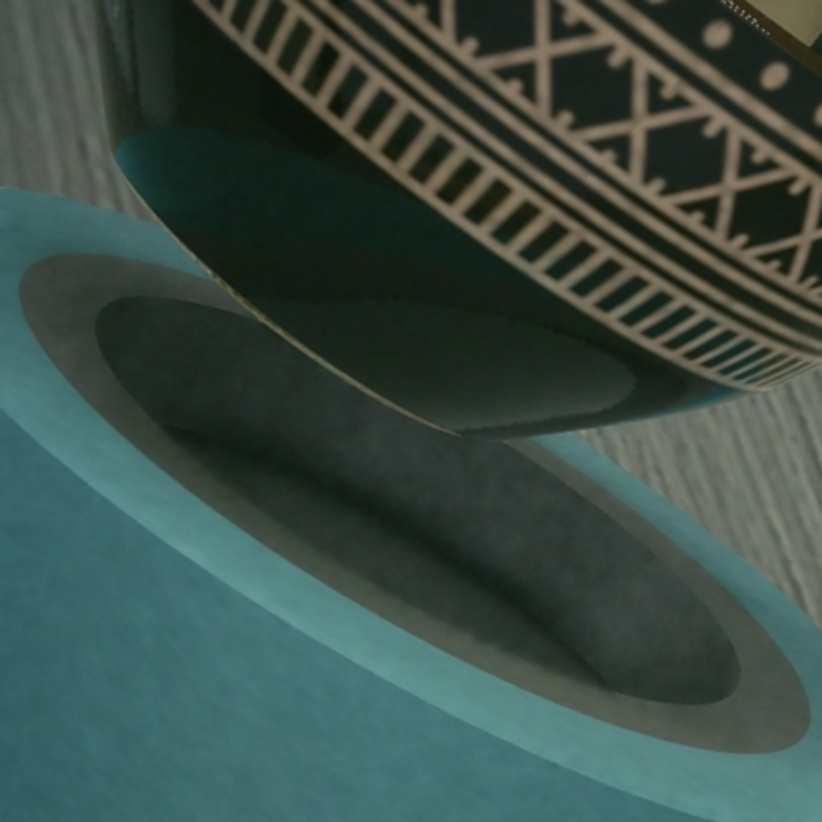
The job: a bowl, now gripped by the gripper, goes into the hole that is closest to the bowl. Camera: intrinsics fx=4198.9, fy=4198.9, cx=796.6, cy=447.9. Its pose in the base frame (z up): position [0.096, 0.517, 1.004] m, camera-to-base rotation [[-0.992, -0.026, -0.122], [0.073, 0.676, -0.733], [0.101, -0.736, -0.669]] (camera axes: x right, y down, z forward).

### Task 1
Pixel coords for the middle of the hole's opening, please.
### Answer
(424, 494)
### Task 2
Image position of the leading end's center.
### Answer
(305, 289)
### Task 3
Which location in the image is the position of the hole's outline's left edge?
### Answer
(101, 308)
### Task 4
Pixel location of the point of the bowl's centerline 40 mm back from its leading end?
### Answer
(526, 6)
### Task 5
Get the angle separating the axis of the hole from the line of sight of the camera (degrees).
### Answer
75.3°
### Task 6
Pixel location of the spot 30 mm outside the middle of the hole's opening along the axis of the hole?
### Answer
(557, 270)
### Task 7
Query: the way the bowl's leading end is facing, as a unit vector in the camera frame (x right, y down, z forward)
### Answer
[-0.62, 0.76, 0.17]
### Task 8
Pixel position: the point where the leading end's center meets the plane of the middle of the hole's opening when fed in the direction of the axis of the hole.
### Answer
(240, 401)
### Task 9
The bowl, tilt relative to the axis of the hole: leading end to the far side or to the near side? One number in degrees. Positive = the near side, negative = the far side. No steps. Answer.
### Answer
0.8
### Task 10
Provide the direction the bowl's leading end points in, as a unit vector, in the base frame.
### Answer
[0.58, 0.34, -0.74]
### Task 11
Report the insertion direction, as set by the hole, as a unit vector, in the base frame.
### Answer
[0.46, 0.38, -0.80]
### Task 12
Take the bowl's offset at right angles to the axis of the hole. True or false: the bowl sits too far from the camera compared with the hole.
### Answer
False
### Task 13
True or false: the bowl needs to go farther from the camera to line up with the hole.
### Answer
True
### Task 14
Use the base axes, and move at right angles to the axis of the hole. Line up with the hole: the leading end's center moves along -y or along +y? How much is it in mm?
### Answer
+y, 3.4 mm
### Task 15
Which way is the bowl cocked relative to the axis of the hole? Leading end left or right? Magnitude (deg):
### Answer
Left, 7.7°
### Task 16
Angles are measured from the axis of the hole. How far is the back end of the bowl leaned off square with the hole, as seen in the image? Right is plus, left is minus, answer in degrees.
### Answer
7.7°
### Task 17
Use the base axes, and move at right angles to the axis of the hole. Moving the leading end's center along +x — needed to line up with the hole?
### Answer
No
